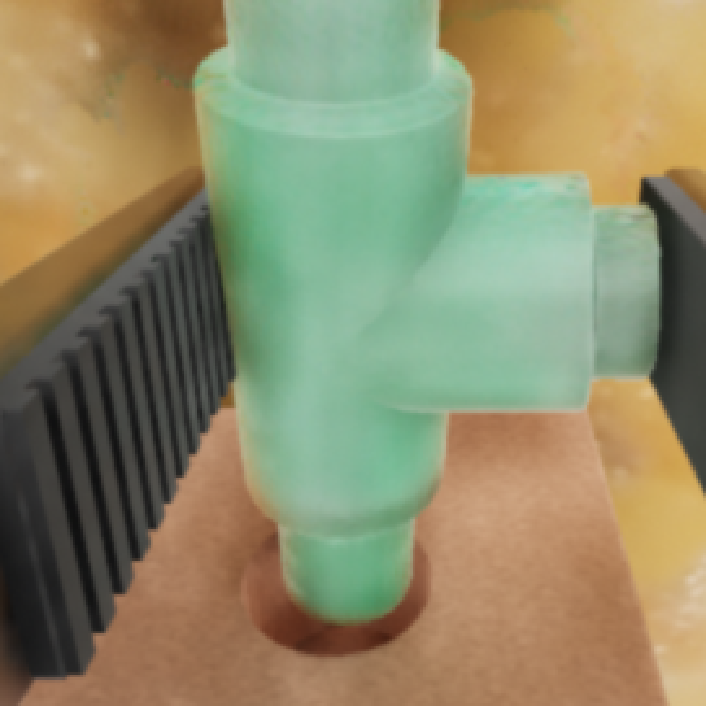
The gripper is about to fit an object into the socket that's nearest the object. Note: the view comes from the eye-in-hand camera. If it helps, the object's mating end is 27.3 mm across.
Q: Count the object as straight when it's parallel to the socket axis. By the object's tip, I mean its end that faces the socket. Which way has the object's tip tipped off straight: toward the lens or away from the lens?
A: Away from the lens, by 6°.
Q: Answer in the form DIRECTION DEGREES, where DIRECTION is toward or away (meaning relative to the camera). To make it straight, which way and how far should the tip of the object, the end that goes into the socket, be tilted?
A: toward 6
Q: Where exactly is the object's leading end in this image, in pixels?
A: (348, 573)
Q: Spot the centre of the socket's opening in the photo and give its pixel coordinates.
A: (337, 577)
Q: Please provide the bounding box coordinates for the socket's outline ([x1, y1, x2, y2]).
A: [241, 512, 432, 656]
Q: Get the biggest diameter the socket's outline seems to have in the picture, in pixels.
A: 191 px
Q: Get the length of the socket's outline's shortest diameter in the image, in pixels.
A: 143 px
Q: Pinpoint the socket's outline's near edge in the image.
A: (341, 655)
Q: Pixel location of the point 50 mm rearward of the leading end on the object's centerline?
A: (337, 313)
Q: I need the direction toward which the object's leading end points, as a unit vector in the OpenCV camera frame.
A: [-0.04, 0.76, 0.65]
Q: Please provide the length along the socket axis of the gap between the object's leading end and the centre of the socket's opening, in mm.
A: 1 mm
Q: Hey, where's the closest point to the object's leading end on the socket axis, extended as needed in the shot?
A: (337, 572)
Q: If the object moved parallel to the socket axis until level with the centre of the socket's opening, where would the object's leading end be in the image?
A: (348, 578)
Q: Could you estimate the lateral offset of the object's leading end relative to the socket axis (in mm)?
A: 2 mm
